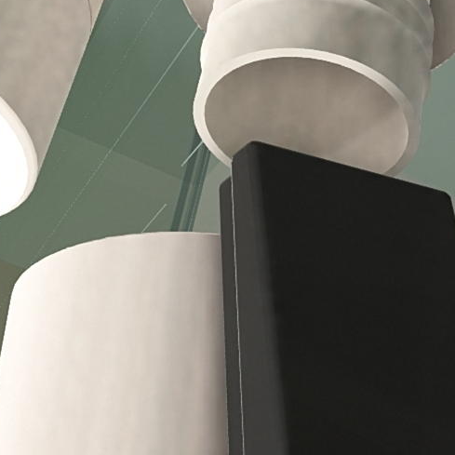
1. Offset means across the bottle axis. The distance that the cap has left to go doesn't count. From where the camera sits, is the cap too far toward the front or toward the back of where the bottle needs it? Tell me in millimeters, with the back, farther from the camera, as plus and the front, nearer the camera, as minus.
+10.0 mm
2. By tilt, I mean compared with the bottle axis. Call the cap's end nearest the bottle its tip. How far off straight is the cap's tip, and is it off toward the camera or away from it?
5°, toward the camera
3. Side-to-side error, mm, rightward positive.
-7.5 mm
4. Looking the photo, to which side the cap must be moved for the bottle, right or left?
Right
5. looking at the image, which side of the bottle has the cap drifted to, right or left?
left
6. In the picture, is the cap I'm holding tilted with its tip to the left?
Yes
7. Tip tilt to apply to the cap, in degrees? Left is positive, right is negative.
-8°
